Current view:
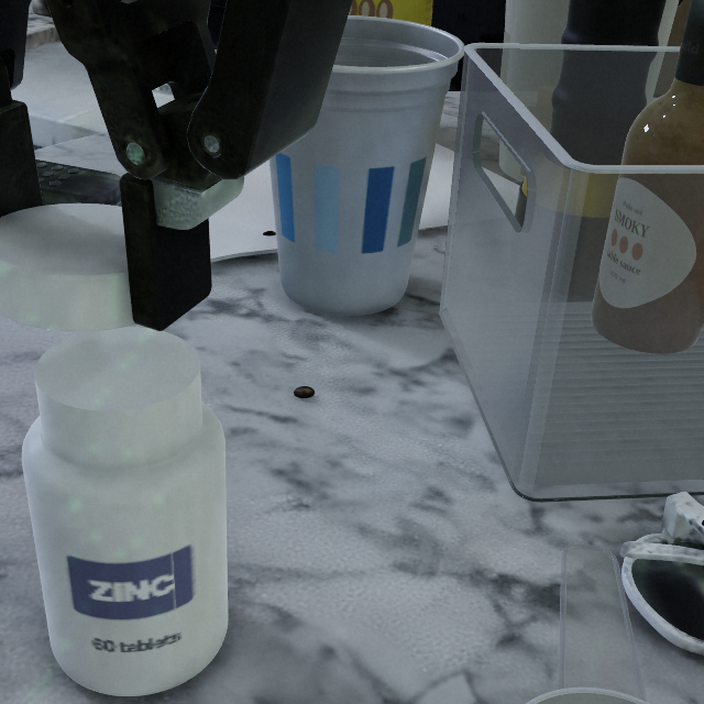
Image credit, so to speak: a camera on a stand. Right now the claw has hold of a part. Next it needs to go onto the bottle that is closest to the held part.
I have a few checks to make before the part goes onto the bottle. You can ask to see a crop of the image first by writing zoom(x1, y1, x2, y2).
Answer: zoom(0, 170, 350, 520)
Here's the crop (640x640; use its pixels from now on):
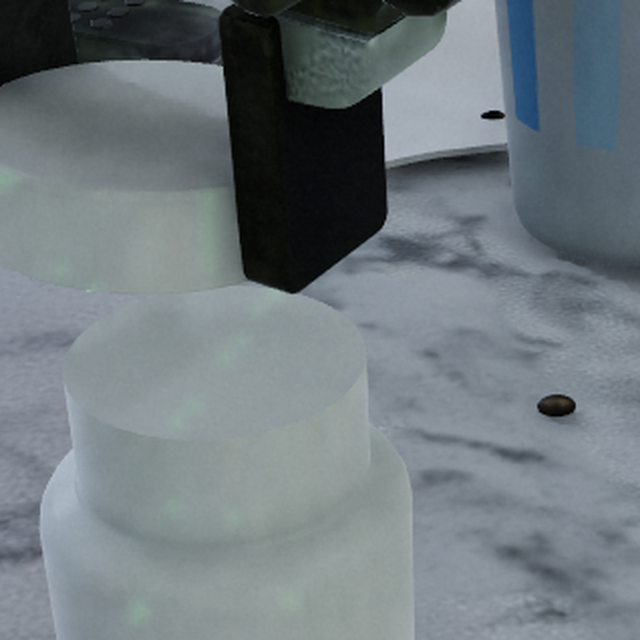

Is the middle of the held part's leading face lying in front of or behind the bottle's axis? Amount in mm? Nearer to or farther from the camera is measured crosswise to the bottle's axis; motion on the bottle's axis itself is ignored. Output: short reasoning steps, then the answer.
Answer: Lower end at x=154, y=215, bottle at x=217, y=356
Gap along the axis ≈ 20.3 mm
Pushed straight on, it lands at x=167, y=345
Its miss has a component of 14.9 px away from the viewer
Scale that way ≈ 3.76 px/mm
Offset = 14.9 / 3.76 = 4.0 mm
Final answer: 4.0 mm behind

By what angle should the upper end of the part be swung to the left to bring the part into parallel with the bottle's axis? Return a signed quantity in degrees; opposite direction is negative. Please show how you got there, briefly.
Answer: Lower end at x=154, y=215
10 mm back along its center line: x=151, y=145
If it were straight, that would be at x=147, y=146
The difference has a component of 4.6 px to the right
At about 7.98 px/mm, that's 4.6 / 7.98 = 0.6 mm
Its upper end leans asin(0.6 / 10) = 3° that way, so its lower end points to the left
Final answer: 3

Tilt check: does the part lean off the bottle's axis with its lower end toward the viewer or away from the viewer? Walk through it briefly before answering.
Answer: If it were straight, the part would be seen about 63° from end-on
It's seen about 65° from end-on
Its upper end leans 65 - 63 = 2° away from the viewer, so its lower end points toward the viewer
Final answer: toward

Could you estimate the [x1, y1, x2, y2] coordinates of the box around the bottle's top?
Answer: [62, 284, 365, 439]

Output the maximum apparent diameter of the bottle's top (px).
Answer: 304

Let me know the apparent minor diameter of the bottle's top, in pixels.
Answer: 155

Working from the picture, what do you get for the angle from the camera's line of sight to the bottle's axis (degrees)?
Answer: 59

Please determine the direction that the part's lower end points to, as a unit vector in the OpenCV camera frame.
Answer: [-0.09, 0.88, 0.46]

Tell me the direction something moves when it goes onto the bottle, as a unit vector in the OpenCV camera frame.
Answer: [-0.05, 0.86, 0.51]

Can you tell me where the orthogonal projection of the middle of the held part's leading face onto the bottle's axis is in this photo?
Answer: x=205, y=225
